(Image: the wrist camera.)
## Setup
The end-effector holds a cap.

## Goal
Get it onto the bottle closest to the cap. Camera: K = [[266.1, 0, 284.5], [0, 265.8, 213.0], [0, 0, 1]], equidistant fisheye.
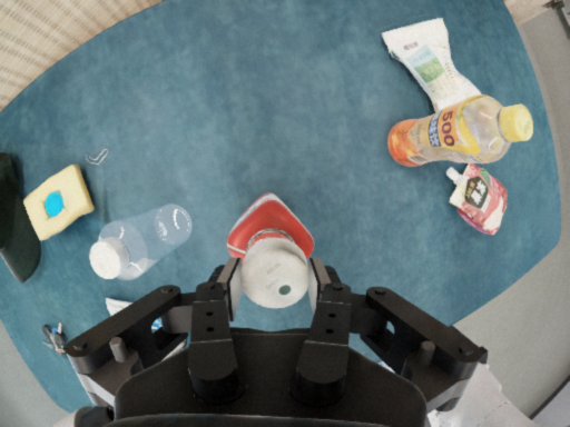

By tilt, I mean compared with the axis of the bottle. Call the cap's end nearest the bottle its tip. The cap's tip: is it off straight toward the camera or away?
Toward, by 7°.
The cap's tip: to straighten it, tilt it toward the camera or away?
Away, by 7°.
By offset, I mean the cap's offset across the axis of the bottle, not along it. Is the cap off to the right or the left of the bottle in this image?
The right
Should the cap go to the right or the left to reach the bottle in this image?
The left
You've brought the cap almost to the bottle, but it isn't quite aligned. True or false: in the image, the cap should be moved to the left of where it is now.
True
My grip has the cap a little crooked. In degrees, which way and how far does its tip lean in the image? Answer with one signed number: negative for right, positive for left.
-4°
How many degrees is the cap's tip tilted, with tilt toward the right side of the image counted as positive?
4°
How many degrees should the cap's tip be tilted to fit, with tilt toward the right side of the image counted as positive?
-4°
